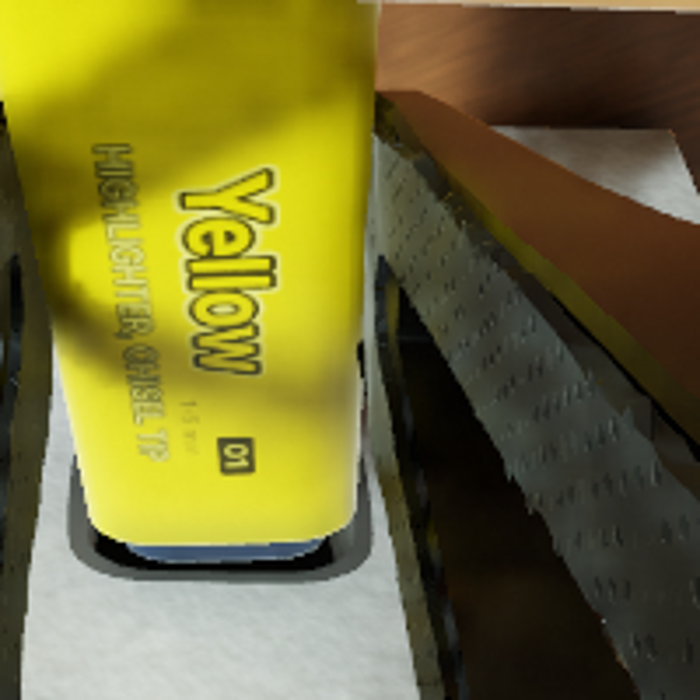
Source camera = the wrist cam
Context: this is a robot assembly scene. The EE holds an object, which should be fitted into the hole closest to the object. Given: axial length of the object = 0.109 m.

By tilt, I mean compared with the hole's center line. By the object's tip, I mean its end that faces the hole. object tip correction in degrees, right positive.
-4.4
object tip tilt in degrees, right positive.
4.4
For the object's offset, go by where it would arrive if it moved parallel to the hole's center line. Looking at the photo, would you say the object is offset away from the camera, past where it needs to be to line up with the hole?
No
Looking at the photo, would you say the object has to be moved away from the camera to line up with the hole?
Yes
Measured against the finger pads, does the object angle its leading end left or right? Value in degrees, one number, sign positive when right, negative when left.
2.4
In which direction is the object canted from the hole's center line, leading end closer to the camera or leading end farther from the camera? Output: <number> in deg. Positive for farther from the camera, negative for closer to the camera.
-0.1
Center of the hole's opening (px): (219, 496)
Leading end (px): (224, 517)
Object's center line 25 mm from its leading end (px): (211, 358)
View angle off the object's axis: 28.5 deg
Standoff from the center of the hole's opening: 1.7 mm
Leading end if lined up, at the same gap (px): (219, 486)
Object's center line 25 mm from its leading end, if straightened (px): (235, 360)
